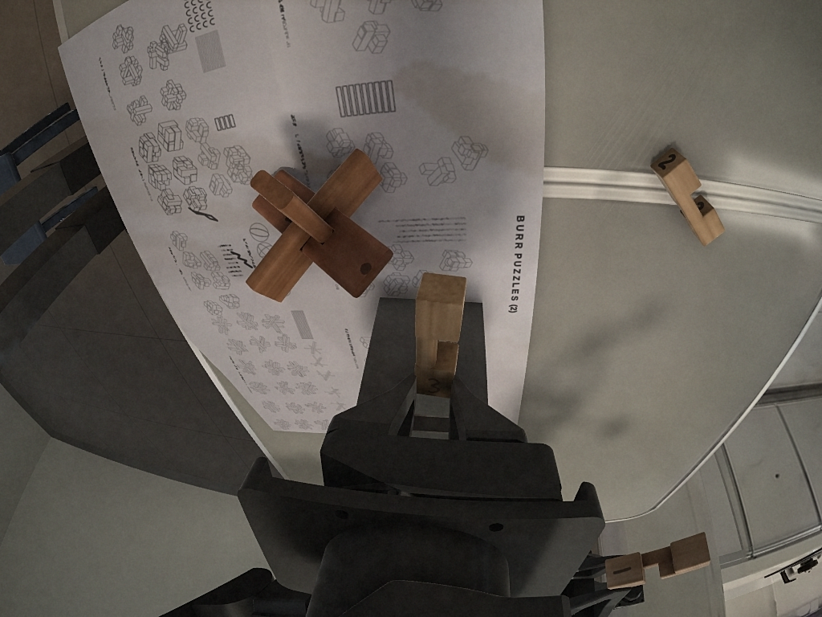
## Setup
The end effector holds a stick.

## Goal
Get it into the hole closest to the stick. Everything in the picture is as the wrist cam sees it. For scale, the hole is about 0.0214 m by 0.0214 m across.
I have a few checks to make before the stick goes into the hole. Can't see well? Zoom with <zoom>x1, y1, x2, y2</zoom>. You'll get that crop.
<zoom>370, 250, 540, 420</zoom>
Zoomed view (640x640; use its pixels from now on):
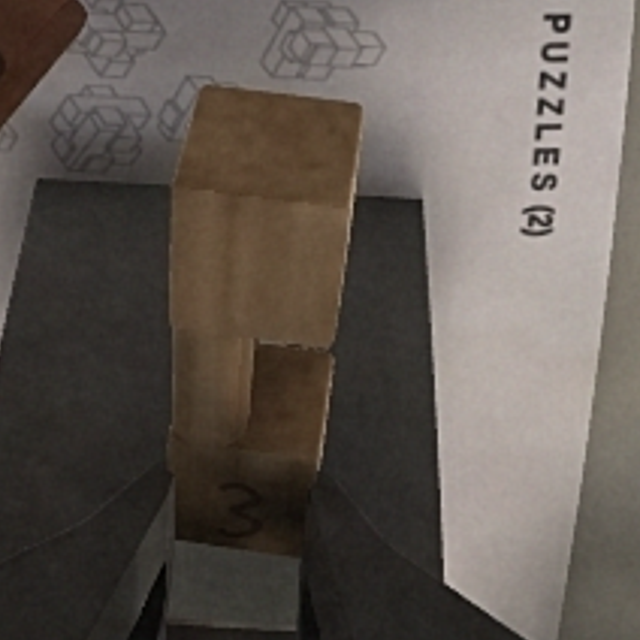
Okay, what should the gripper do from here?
Roll the stick 6 degrees counterclockwise, as seen from its tail end. Then push it straight in.
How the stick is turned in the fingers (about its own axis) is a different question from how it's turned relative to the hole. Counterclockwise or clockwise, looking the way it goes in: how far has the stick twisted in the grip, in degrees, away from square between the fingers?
clockwise, 5 degrees
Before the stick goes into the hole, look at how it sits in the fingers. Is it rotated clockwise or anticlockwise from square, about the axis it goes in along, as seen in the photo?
It's rotated clockwise from square.
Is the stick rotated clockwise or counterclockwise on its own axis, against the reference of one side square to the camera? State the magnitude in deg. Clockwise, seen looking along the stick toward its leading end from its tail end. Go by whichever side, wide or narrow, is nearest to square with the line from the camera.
Clockwise, 5 degrees
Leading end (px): [245, 497]
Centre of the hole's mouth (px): [238, 559]
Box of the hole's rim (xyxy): [157, 495, 314, 625]
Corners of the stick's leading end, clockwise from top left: [189, 436], [321, 454], [305, 562], [164, 542]
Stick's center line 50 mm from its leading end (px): [265, 224]
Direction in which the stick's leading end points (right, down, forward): [0.00, 0.74, 0.67]
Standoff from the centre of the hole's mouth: 15 mm
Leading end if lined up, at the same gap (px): [242, 495]
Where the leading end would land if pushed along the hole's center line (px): [241, 561]
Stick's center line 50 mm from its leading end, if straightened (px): [262, 223]
